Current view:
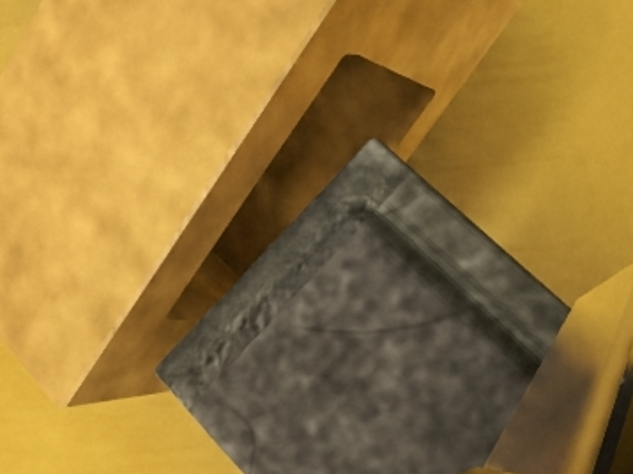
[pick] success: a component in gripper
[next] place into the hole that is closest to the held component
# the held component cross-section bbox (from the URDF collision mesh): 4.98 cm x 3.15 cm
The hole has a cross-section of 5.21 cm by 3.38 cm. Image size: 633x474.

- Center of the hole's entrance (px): (305, 201)
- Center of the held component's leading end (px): (292, 274)
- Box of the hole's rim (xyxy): [162, 49, 437, 320]
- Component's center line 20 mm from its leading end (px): (374, 356)
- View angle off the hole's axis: 64 deg
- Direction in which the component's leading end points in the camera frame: [-0.67, -0.66, 0.34]
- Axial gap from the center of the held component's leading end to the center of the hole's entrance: 7 mm
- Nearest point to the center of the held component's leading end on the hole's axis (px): (335, 228)
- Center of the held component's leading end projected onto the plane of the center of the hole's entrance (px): (264, 246)
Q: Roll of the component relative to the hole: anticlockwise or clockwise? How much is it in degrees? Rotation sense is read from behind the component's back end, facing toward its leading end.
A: Clockwise, 17 deg
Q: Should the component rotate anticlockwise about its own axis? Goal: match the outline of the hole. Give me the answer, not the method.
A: Yes
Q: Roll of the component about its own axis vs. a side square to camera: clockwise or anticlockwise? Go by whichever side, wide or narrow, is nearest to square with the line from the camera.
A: Anticlockwise
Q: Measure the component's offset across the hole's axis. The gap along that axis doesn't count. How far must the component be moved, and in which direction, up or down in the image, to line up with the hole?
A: 10 mm up
